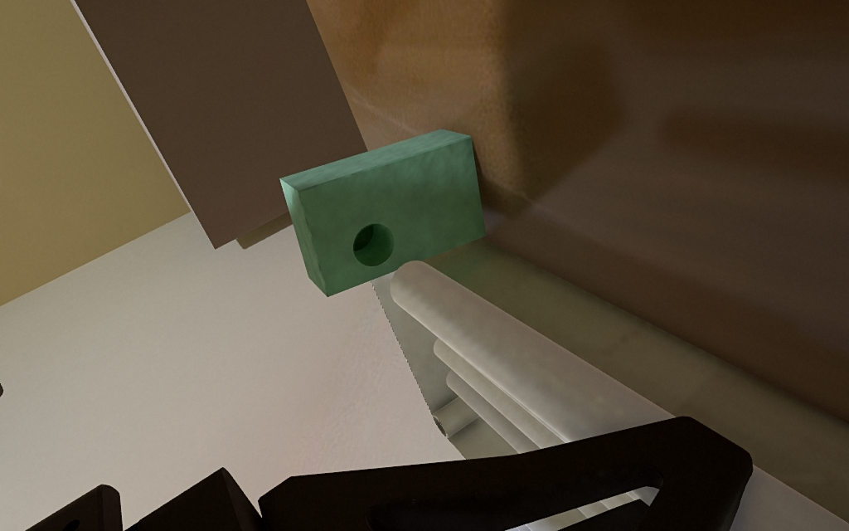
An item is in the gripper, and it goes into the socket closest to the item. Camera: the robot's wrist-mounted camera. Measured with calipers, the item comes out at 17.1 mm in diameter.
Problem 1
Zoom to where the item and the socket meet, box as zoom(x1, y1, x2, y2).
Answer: zoom(280, 130, 540, 390)
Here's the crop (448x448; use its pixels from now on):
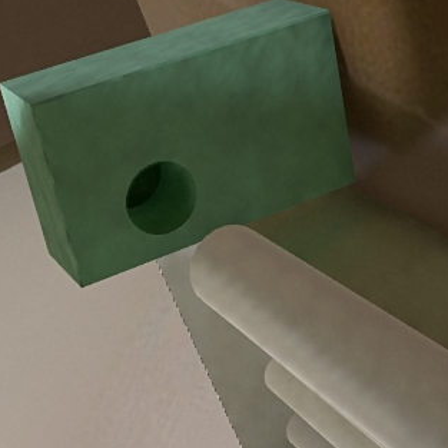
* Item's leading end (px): (228, 266)
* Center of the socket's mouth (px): (161, 198)
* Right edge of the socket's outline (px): (196, 193)
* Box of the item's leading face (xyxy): [189, 224, 266, 306]
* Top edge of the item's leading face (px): (228, 224)
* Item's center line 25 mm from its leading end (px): (291, 309)
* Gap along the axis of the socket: 47 mm
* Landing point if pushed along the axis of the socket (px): (140, 201)
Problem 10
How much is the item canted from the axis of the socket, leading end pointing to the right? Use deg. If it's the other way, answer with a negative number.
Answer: 0
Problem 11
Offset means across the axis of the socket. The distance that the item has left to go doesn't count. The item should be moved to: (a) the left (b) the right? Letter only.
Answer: b
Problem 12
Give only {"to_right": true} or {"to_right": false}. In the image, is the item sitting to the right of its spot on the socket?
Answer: {"to_right": false}
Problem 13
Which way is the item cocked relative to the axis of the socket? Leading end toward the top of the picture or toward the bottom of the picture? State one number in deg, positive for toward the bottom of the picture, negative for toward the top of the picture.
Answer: 0
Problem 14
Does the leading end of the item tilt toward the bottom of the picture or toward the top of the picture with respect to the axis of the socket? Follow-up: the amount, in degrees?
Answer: 0°
